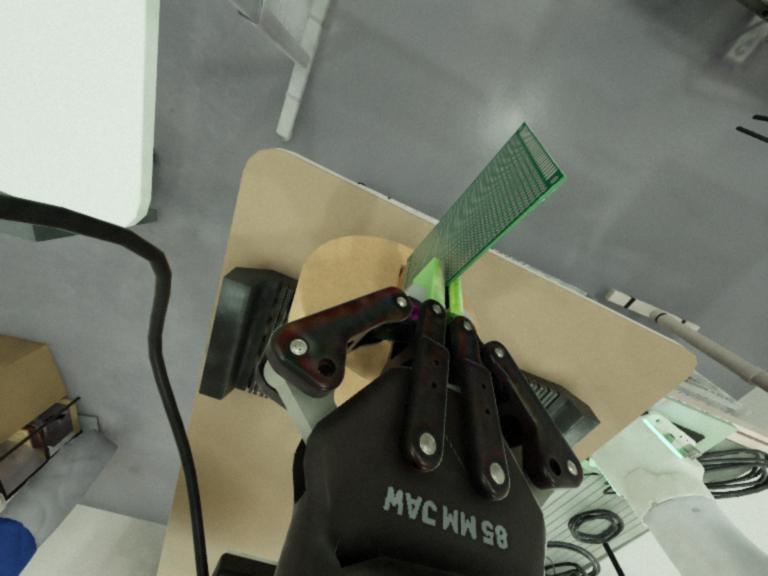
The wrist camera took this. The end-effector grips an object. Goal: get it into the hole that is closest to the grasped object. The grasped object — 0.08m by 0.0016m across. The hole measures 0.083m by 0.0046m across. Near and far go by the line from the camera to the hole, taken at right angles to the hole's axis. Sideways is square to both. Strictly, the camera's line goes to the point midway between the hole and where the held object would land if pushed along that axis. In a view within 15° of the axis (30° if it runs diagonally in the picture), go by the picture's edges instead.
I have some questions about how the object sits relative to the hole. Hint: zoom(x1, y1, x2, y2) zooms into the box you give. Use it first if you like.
zoom(250, 10, 680, 440)
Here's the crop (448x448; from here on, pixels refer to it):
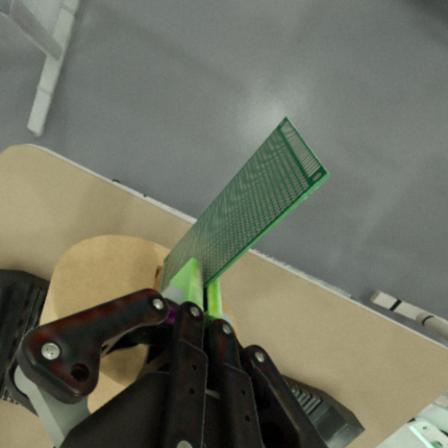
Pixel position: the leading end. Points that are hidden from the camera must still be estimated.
(158, 293)
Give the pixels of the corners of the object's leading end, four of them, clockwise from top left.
(164, 259), (165, 260), (150, 338), (148, 337)
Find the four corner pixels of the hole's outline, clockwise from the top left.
(157, 264), (162, 266), (149, 348), (142, 345)
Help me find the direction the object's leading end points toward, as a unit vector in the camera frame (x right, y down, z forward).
[-0.49, 0.57, 0.65]
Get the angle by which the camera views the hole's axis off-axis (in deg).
49
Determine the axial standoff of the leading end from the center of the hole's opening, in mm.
5
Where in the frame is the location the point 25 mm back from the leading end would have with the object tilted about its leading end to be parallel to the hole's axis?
(174, 268)
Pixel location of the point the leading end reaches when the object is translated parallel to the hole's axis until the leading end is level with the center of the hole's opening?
(155, 298)
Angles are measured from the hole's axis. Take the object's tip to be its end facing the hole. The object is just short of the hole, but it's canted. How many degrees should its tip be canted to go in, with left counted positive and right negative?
-8°
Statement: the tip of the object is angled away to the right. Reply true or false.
false
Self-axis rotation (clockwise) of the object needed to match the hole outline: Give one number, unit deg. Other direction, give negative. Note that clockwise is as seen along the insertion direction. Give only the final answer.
-1
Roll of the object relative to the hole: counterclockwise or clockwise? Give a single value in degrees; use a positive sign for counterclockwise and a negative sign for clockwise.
-1
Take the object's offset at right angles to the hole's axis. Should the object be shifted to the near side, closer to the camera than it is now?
Yes
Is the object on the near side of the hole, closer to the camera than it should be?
No
